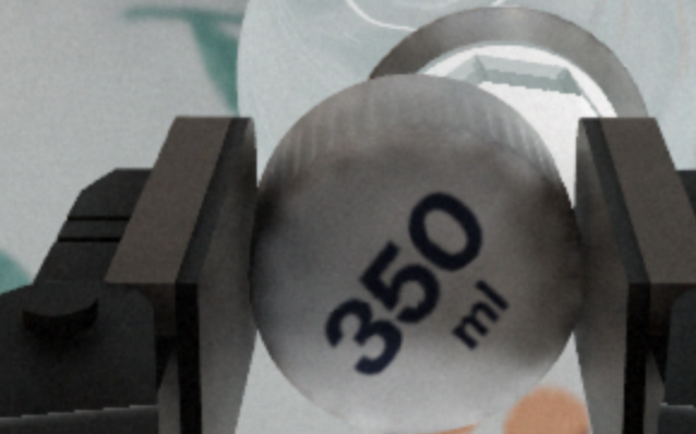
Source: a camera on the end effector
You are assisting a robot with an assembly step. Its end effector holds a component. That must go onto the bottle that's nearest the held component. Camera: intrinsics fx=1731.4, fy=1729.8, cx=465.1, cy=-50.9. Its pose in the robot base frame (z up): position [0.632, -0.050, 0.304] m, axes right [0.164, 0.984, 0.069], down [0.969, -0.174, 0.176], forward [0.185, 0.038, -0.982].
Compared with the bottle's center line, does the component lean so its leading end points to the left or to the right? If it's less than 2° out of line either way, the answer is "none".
none
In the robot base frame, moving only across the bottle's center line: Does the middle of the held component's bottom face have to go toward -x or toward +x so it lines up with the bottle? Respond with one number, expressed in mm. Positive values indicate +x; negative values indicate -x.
0.6
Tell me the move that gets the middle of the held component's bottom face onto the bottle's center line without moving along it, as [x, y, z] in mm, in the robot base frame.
[0.6, 9.9, 0.0]
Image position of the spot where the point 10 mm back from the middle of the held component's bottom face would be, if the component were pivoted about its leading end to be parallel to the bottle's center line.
(414,258)
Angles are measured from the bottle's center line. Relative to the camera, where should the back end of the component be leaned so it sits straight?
Toward the camera
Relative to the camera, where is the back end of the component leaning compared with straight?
Away from the camera
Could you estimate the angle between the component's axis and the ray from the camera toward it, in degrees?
24°
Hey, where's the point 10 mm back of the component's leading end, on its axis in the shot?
(416,266)
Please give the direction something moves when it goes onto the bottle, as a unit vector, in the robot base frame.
[0.00, 0.00, -1.00]
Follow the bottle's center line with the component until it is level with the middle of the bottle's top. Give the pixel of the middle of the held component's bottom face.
(409,215)
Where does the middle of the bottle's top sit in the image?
(512,202)
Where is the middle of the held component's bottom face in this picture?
(410,221)
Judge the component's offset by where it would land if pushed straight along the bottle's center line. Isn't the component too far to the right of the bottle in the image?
No
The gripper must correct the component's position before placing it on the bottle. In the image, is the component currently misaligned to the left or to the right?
To the left
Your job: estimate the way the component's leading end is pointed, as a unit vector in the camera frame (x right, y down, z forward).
[-0.09, -0.25, 0.96]
